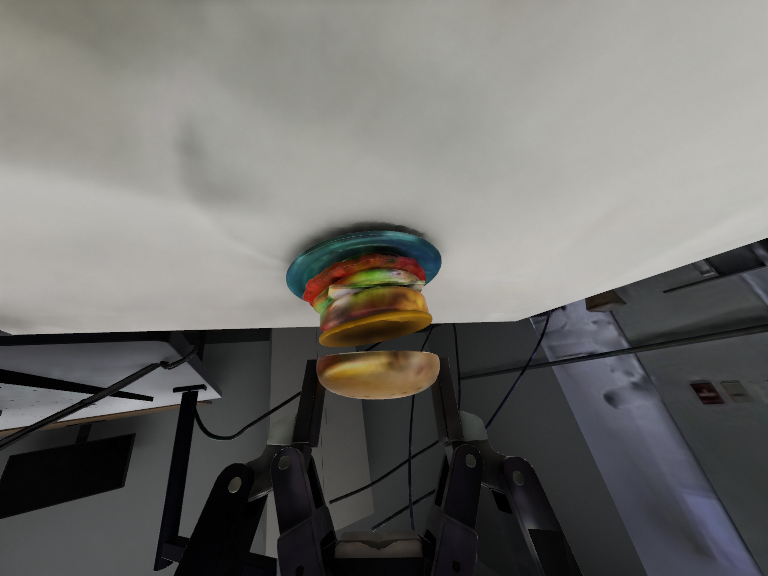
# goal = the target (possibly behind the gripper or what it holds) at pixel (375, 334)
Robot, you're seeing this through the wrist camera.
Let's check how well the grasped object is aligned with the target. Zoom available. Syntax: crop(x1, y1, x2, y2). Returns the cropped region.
crop(240, 220, 490, 470)
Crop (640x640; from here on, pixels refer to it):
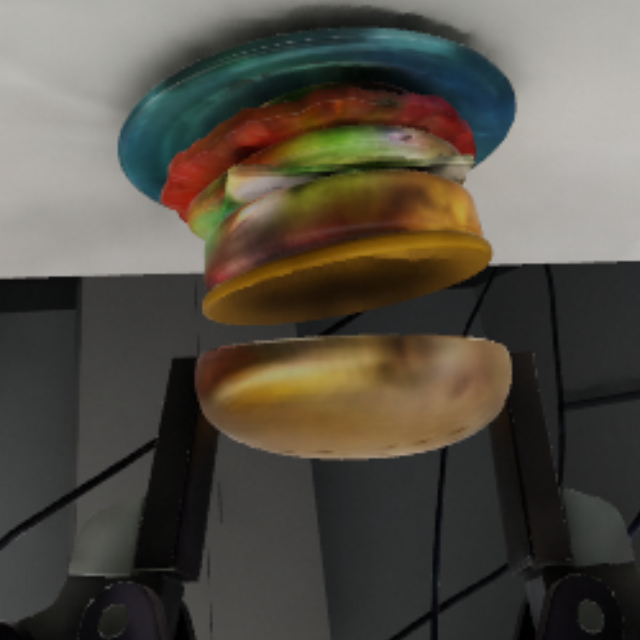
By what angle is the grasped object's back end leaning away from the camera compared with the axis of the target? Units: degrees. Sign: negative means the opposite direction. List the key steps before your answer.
If it were straight, the grasped object would be seen about 83° from end-on
It's seen about 85° from end-on
Its back end leans 85 - 83 = 2° farther from the camera, so its leading end points closer to the camera
Answer: +2
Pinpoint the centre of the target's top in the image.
(347, 293)
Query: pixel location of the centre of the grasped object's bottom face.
(355, 350)
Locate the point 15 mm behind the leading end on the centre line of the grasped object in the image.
(356, 422)
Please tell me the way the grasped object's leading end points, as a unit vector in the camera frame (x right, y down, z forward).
[-0.03, -0.93, 0.37]
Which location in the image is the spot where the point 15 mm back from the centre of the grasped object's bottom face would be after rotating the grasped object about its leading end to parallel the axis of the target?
(365, 422)
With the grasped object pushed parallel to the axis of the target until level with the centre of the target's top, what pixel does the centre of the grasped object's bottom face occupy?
(346, 290)
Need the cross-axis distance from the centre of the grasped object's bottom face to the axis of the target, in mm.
4.0
